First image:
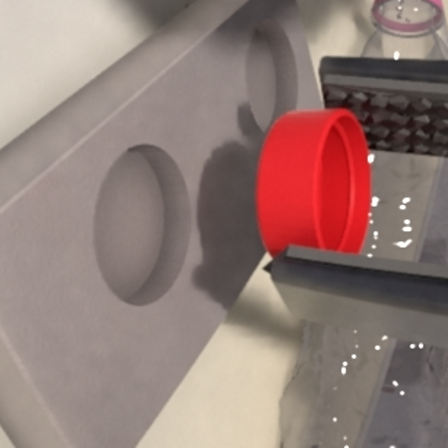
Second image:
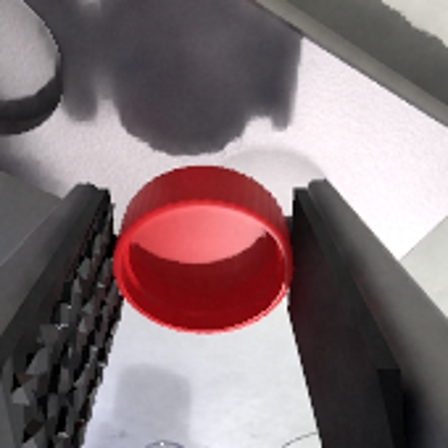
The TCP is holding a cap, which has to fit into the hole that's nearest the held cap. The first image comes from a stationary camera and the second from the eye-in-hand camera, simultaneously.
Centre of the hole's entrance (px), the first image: (146, 225)
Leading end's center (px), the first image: (289, 190)
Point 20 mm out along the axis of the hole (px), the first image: (238, 230)
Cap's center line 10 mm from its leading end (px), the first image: (338, 190)
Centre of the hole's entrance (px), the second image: (262, 204)
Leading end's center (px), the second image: (204, 233)
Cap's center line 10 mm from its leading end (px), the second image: (203, 268)
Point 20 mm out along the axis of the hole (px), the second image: (267, 261)
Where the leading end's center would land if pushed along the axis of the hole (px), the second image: (208, 168)
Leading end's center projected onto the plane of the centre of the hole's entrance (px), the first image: (187, 189)
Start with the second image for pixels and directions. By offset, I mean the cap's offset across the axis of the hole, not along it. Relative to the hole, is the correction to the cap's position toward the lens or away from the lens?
Away from the lens
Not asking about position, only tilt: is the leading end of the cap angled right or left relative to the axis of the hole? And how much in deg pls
Left, 0.8 deg
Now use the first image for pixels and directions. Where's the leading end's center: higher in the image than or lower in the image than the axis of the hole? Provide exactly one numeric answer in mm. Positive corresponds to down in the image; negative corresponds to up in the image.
-7.5
